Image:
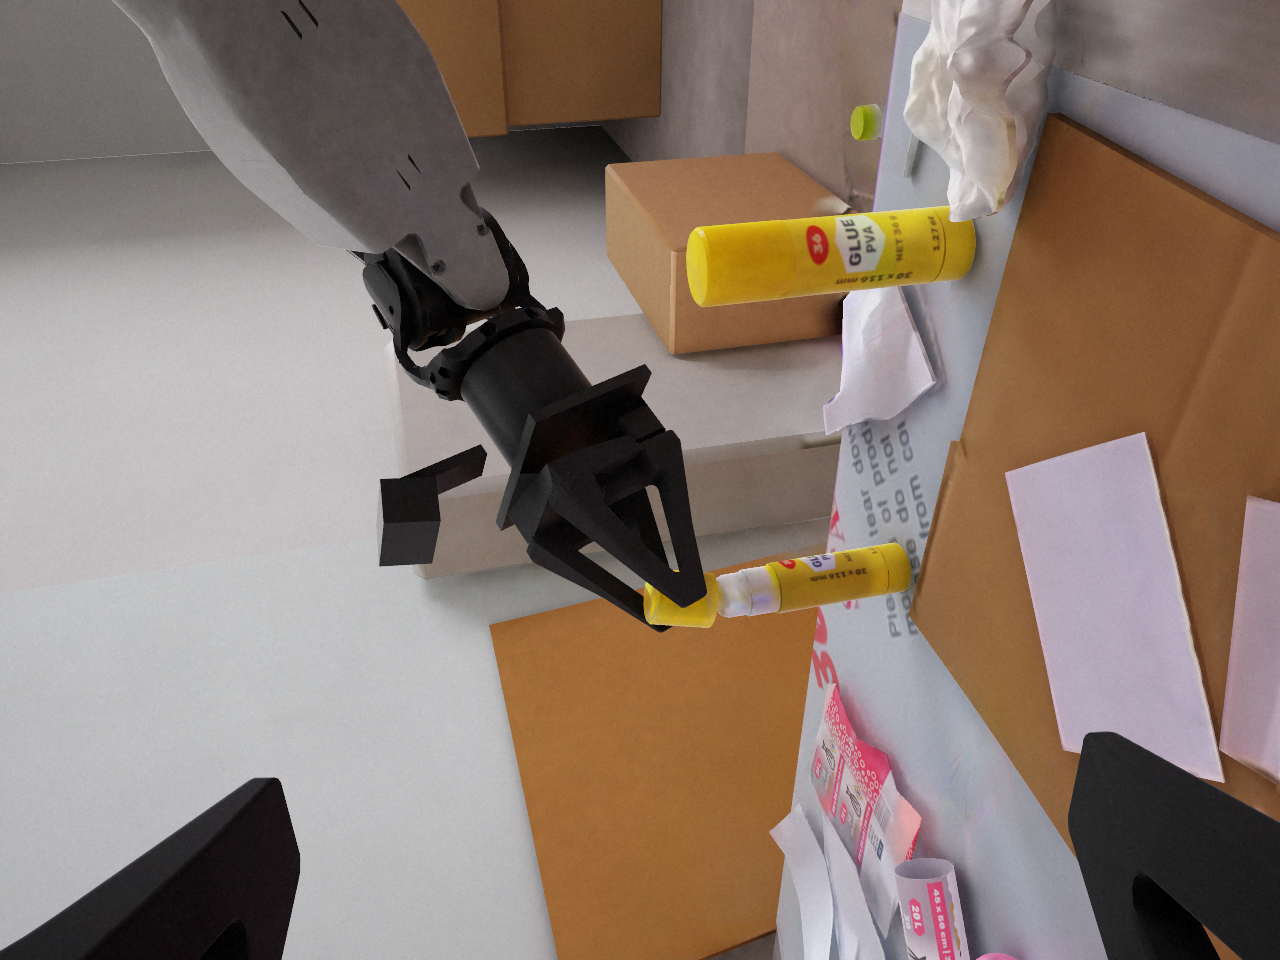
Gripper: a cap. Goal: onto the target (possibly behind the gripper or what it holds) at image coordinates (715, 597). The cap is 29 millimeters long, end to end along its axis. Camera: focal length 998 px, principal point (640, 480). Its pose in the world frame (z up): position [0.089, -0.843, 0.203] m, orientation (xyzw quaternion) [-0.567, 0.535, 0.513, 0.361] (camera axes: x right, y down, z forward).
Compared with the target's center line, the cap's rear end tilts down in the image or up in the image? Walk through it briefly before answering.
Leading end at (709, 600)
20 mm back along its center line: (668, 597)
If it were straight, that would be at (668, 607)
The difference has a component of 9.9 px up in the image
At about 2.16 px/mm, that's 9.9 / 2.16 = 4.6 mm
Its rear end leans asin(4.6 / 20) = 13° that way, so its leading end points down in the image
Final answer: up

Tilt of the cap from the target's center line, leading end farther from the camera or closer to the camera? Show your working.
If it were straight, the cap would be seen about 75° from end-on
It's seen about 72° from end-on
Its rear end leans 75 - 72 = 3° closer to the camera, so its leading end points farther from the camera
Final answer: farther

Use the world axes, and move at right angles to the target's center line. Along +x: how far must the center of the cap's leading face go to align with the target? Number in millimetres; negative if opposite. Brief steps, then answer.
Move down in the image ≈ -0.6 mm, along [-0.94, -0.33, 0.00]
Move farther from the camera ≈ 7.3 mm, along [-0.33, 0.94, 0.00]
x: -0.6 × -0.94 + 7.3 × -0.33 = -1.8 mm
Final answer: -1.8

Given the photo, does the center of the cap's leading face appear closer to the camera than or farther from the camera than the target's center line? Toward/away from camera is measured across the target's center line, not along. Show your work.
Leading end at (709, 600), target at (715, 597)
Gap along the axis ≈ 5.3 mm
Pushed straight on, it lands at (720, 598)
Its miss has a component of 4.1 px closer to the camera
Scale that way ≈ 0.57 px/mm
Offset = 4.1 / 0.57 = 7.2 mm
Final answer: closer

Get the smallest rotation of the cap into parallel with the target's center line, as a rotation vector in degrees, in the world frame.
[1, -14, 0]

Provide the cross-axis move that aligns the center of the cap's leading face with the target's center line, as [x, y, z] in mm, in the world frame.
[-1.8, 7.1, 0.0]
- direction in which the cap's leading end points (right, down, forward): [0.97, 0.10, 0.24]
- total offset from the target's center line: 7.3 mm
